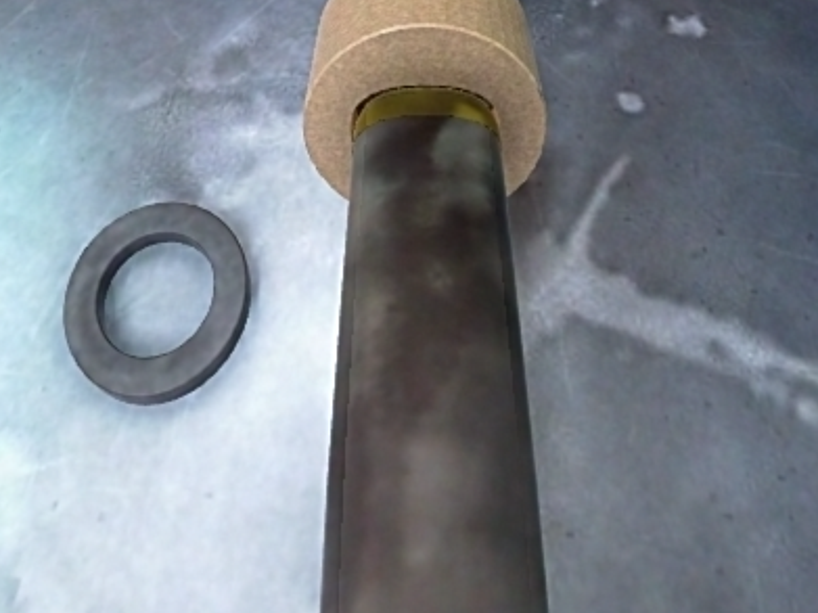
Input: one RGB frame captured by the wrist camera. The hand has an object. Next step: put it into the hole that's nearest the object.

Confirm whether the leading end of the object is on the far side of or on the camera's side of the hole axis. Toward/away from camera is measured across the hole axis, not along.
Camera's side
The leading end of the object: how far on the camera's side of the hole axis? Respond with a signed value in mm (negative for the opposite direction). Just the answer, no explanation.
2.6
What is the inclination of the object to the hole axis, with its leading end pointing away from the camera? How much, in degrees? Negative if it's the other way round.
0
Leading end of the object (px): (426, 121)
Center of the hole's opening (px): (424, 130)
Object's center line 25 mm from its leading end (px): (428, 209)
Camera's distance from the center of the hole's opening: 19.6 cm
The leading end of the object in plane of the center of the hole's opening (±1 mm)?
Yes
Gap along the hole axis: 0.4 mm
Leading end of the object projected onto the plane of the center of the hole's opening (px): (426, 120)
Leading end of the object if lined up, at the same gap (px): (424, 131)
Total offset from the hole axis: 2.6 mm
